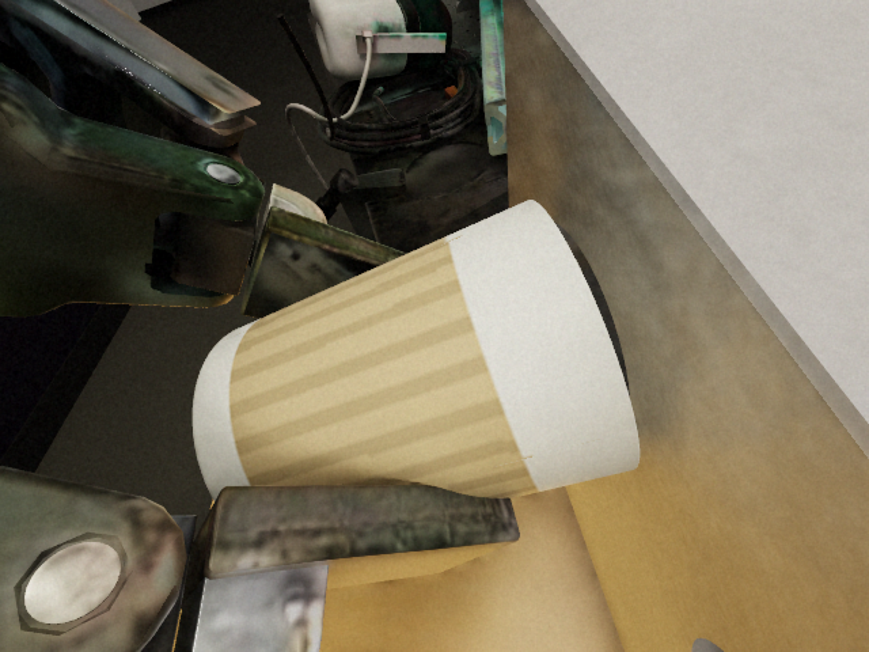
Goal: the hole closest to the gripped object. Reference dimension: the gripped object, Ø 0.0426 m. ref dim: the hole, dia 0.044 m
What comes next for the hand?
Tilt the gripped object's rear end 3 degrees up in the image and 6 degrees closer to the camera, pivoting on its leading end. Shift the gripped object 16 mm farther from the camera. Then push it straight in.
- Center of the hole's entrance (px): (571, 330)
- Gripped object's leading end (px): (571, 330)
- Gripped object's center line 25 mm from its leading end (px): (427, 379)
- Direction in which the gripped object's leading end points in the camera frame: [0.93, -0.34, -0.17]
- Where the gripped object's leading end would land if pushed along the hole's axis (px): (598, 323)
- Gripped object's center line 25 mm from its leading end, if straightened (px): (421, 373)
